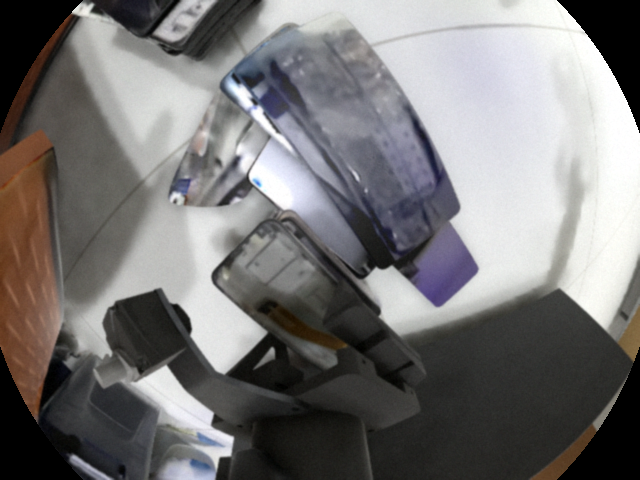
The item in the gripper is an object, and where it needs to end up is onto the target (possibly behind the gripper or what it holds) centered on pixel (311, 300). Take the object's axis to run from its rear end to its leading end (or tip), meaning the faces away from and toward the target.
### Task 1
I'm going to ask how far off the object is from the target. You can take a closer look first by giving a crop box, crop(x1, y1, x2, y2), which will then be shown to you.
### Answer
crop(170, 140, 450, 420)
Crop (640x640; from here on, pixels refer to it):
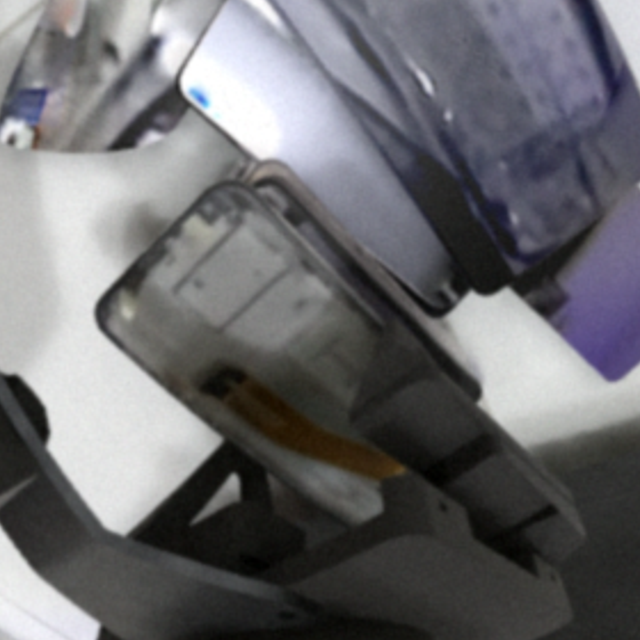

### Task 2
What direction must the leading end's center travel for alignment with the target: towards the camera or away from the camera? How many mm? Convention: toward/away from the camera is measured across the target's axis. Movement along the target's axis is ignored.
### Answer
4.2 mm towards

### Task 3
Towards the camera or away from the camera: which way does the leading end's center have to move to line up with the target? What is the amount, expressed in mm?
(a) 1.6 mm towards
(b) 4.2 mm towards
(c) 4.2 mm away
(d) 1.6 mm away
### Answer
b

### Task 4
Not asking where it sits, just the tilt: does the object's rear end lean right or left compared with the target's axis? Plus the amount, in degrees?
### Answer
4 degrees left

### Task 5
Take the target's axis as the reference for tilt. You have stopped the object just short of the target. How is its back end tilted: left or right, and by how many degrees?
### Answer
Left, 4°

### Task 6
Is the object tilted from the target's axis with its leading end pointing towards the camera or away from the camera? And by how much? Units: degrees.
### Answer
4 degrees away

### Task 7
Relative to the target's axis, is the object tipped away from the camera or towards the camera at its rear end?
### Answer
towards

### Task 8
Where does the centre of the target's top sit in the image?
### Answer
(324, 366)

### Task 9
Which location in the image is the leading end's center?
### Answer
(323, 402)

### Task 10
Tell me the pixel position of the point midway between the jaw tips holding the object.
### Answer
(317, 392)

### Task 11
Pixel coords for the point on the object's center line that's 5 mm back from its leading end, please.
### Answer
(323, 411)

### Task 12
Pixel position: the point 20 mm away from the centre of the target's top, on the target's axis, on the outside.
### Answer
(325, 401)

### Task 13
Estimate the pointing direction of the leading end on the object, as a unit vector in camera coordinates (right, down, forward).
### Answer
[0.02, -0.34, 0.94]

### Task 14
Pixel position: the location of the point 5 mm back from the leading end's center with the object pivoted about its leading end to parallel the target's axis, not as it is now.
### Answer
(324, 411)

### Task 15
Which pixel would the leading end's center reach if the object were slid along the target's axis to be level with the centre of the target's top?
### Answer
(323, 375)
